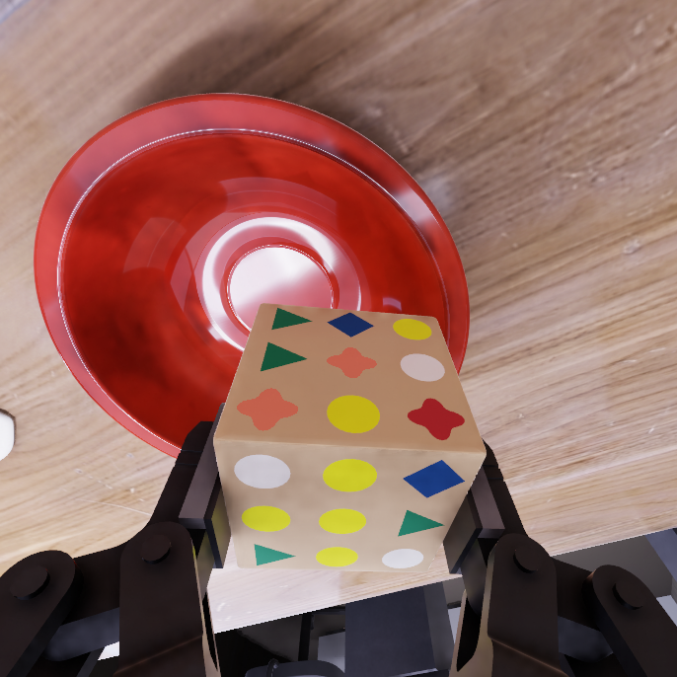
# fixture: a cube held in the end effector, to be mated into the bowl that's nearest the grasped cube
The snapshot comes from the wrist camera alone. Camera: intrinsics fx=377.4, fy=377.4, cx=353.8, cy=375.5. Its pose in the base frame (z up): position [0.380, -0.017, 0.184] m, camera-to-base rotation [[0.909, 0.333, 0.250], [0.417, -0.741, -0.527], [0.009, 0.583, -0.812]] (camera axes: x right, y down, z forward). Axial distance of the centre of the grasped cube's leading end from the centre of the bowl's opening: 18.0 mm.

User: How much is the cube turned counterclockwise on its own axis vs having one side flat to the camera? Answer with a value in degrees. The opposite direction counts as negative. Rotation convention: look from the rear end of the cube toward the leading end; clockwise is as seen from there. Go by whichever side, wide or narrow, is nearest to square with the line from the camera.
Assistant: -5
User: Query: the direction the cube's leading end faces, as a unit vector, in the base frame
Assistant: [-0.04, 0.05, -1.00]
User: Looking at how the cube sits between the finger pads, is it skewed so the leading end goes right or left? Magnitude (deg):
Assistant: 0°
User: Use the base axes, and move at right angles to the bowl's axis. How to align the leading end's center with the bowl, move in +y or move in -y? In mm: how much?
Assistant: 13.2 mm -y
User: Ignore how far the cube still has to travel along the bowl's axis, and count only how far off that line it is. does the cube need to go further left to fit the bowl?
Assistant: yes
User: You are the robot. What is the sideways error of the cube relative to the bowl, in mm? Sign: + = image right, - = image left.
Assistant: +31.6 mm
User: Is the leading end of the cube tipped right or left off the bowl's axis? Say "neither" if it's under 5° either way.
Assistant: neither
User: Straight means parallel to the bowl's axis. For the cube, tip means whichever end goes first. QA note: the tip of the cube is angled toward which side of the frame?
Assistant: Left
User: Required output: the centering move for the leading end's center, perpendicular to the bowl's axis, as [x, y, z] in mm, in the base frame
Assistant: [-29.7, -13.2, 0.0]
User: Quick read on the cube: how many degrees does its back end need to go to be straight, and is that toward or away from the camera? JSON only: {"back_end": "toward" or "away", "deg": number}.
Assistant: {"back_end": "toward", "deg": 3}
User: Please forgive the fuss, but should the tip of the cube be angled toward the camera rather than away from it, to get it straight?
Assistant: No
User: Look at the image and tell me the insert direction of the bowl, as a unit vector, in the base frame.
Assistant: [0.00, 0.00, -1.00]
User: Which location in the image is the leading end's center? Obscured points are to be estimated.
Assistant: (342, 376)
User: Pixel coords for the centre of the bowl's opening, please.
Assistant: (262, 350)
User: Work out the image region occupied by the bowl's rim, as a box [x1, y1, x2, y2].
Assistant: [61, 132, 446, 472]
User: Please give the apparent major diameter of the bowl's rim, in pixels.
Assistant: 397
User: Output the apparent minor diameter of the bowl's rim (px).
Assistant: 326
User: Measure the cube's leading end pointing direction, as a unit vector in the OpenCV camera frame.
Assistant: [-0.02, -0.63, 0.77]
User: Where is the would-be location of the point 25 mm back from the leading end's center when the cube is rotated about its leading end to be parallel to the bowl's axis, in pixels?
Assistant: (341, 424)
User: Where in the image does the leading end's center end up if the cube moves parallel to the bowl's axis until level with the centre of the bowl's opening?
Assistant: (343, 350)
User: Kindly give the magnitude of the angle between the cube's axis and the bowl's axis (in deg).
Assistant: 4
